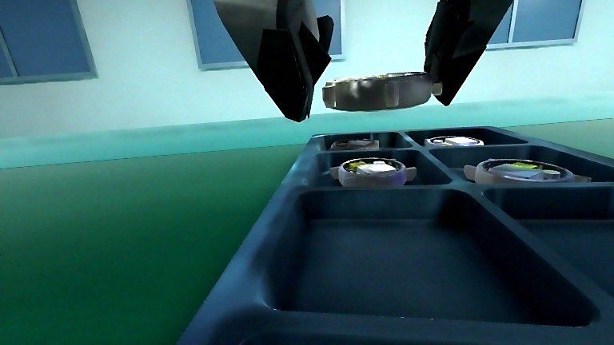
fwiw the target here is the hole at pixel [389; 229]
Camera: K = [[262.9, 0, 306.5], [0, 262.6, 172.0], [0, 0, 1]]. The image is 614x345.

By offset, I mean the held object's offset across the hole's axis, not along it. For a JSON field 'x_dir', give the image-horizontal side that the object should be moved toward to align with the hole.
right
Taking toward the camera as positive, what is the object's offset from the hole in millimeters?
-32.5 mm
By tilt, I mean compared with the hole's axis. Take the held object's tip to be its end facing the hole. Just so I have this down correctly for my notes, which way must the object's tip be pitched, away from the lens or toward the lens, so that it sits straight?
Toward
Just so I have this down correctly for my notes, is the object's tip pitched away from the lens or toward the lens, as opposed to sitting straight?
Away
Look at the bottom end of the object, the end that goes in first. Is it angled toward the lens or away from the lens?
away
